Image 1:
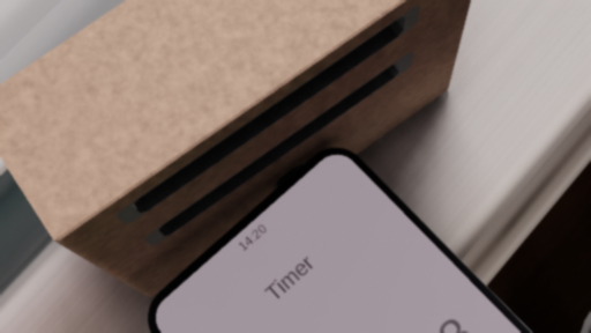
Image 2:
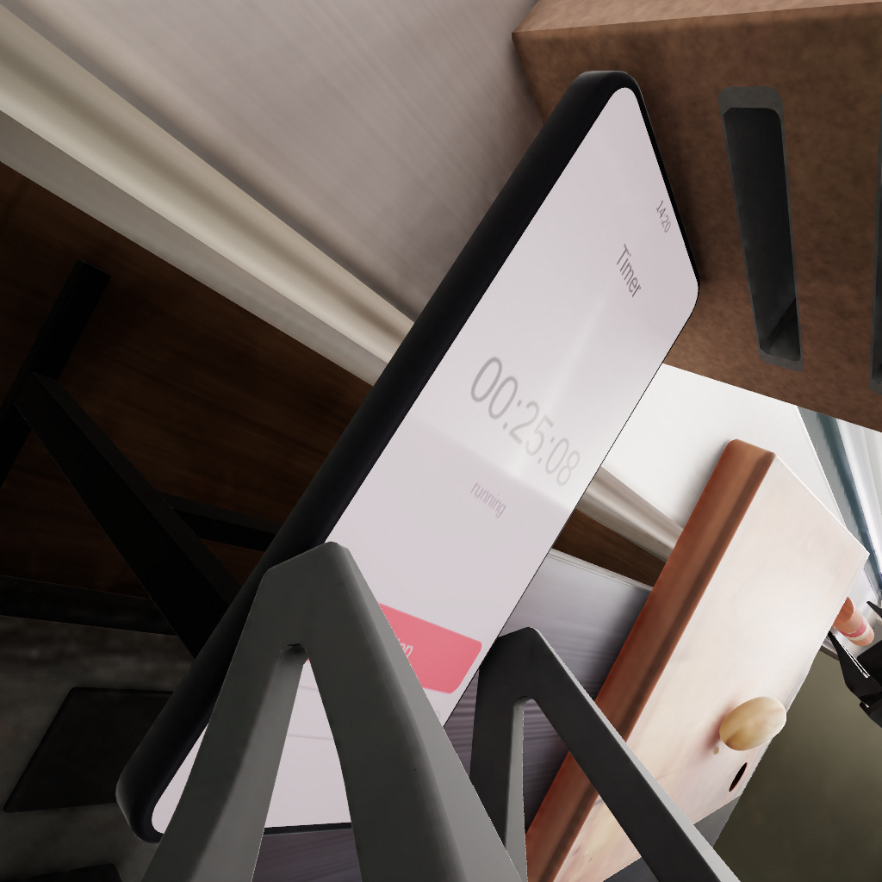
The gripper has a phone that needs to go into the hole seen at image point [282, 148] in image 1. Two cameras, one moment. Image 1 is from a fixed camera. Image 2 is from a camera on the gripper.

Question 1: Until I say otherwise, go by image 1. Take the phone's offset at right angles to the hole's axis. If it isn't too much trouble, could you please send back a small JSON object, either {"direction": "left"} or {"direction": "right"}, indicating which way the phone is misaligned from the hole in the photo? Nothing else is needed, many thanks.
{"direction": "left"}
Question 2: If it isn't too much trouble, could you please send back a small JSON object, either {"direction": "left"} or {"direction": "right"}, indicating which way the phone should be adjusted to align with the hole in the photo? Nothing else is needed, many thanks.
{"direction": "right"}
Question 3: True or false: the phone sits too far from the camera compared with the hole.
True
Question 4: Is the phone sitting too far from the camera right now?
Yes
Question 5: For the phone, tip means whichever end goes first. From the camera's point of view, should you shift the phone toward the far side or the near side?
The near side
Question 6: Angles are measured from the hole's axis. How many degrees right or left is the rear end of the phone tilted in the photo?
7° right.
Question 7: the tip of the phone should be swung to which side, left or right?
right
